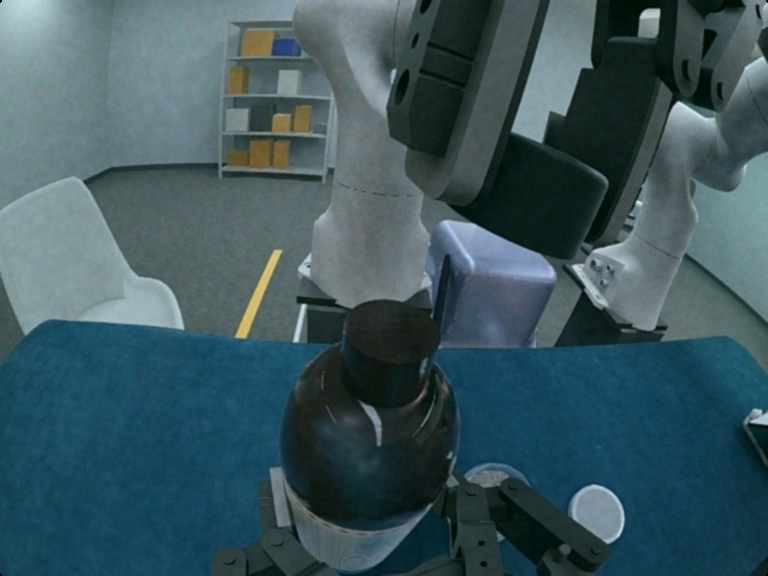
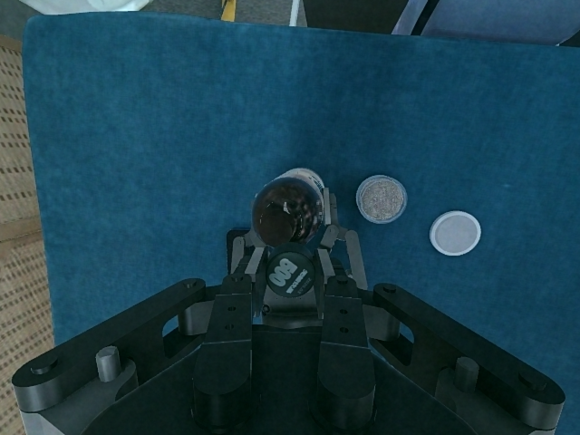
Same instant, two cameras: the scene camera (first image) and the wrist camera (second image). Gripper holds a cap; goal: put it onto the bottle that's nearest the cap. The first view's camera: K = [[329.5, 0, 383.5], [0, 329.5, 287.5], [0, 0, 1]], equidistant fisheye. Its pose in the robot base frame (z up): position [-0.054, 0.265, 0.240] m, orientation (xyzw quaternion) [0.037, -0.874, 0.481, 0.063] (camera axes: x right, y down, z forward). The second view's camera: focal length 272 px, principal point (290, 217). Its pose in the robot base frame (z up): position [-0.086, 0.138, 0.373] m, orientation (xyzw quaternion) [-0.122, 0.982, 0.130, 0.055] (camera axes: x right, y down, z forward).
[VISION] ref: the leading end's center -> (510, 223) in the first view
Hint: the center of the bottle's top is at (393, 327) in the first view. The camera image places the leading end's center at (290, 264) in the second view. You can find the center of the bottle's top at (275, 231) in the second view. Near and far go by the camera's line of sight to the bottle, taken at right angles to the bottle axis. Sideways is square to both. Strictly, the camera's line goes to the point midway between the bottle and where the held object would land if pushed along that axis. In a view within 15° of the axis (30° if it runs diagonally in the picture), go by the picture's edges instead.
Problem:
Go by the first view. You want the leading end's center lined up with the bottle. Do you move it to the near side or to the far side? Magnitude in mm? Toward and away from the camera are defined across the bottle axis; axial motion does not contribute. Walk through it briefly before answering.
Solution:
The first view: leading end at (510, 223), bottle at (393, 327)
The second view: leading end at (290, 264), bottle at (275, 231)
Let g be the gap along the axis, d the offset away from the first view's camera, and s the offset to the right in the first view
s ≈ 18.4 mm
In the first view it looks 23.6 mm out along the axis: 0.78 g + 0.61 d - 0.09 s = 23.6
In the second view it looks 11.2 mm out along the axis: 0.35 g - 0.94 d - 0.04 s = 11.2
Solving: g = 32.8 mm, d = -0.5 mm
Answer: far side, 0.5 mm
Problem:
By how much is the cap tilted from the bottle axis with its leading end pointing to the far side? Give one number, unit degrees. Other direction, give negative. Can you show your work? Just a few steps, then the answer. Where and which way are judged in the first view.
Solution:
If it were straight, the cap would be seen about 75° from end-on
It's seen about 79° from end-on
Its rear end leans 79 - 75 = 4° to the far side, so its leading end points to the near side
Answer: -4
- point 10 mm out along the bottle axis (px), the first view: (400, 293)
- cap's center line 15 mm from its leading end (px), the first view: (539, 150)
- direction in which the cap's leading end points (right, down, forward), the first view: [-0.26, 0.83, 0.50]
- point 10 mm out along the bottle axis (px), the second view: (272, 235)
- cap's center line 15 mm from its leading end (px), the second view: (290, 275)
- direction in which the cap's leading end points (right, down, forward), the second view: [0.02, -0.25, 0.97]
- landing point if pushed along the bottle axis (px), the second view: (297, 245)
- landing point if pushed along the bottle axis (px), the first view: (465, 350)
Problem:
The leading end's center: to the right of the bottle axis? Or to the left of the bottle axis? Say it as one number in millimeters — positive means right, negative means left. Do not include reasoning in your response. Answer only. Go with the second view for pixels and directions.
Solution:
18.2
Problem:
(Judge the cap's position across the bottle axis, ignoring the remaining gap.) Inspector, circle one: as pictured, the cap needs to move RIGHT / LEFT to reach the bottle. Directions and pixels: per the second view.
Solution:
Left
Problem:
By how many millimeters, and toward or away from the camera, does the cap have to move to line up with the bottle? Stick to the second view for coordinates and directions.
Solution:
2.3 mm toward the camera.
